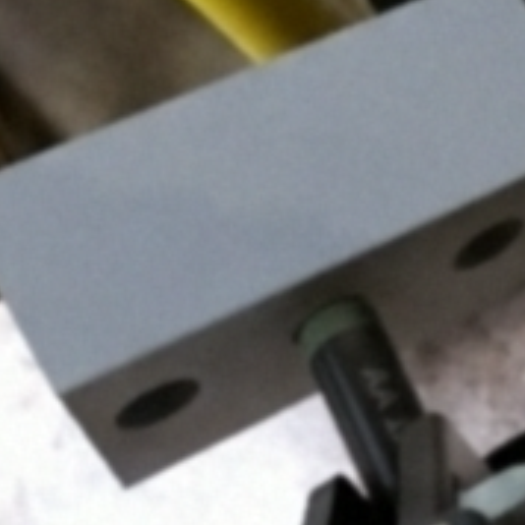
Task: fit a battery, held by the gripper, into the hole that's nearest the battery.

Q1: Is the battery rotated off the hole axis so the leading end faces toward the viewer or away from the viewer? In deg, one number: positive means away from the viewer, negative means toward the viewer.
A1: 14.4

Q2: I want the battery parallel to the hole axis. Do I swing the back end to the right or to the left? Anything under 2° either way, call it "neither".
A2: right

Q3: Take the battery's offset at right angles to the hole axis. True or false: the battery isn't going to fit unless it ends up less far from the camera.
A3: False
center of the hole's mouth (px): (330,321)
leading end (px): (336,322)
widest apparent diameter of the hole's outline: 88 px
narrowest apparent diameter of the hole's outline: 31 px
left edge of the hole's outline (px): (292,343)
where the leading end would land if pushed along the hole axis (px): (325,304)
